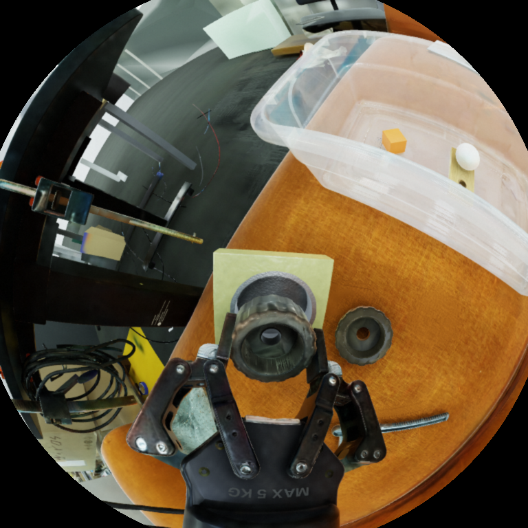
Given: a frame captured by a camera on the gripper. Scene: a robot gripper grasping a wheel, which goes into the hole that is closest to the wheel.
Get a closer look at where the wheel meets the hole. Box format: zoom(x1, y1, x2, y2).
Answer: zoom(200, 230, 370, 400)
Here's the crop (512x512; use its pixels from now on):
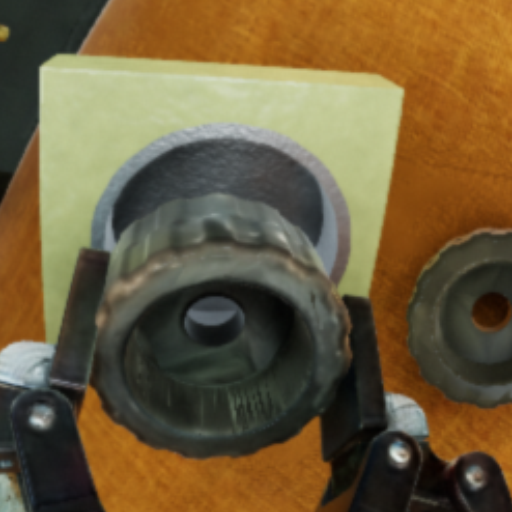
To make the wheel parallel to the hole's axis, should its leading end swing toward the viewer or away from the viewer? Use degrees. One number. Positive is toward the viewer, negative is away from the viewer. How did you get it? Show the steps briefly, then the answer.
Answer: If it were straight, the wheel would be seen about 32° from end-on
It's seen about 28° from end-on
Its tail end leans 32 - 28 = 4° toward the viewer, so its leading end points away from the viewer
Answer: 4
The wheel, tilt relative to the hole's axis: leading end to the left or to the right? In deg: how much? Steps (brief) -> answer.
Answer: Leading end at (211, 301)
30 mm back along its center line: (220, 365)
If it were straight, that would be at (217, 372)
The difference has a component of 3.5 px to the right
At about 4.64 px/mm, that's 3.5 / 4.64 = 0.8 mm
Its tail end leans asin(0.8 / 30) = 2° that way, so its leading end points to the left
Answer: left, 2 degrees
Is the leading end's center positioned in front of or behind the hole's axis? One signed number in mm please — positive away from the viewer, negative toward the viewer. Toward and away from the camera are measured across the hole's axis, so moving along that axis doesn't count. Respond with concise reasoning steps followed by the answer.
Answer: Leading end at (211, 301), hole at (222, 250)
Gap along the axis ≈ 11.6 mm
Pushed straight in, it lands at (210, 279)
Its miss has a component of 27.5 px away from the viewer
Scale that way ≈ 3.15 px/mm
Offset = 27.5 / 3.15 = 8.7 mm
Answer: 8.7
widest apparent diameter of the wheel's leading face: 227 px
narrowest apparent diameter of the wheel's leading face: 197 px
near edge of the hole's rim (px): (211, 138)
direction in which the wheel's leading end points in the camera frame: [-0.03, -0.16, 0.99]
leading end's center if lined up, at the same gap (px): (224, 271)
